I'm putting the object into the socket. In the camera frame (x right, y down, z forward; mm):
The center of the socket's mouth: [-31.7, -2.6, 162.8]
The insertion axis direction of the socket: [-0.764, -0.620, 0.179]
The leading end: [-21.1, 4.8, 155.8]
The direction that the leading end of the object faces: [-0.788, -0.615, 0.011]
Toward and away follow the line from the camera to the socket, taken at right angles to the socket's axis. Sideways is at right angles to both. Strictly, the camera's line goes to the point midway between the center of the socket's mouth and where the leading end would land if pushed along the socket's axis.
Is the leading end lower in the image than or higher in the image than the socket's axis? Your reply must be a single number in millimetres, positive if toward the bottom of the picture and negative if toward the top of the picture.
-0.4
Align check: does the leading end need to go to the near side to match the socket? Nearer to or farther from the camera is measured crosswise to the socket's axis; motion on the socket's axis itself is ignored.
no
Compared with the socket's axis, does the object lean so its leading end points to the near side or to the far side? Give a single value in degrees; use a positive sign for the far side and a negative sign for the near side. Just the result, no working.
-9
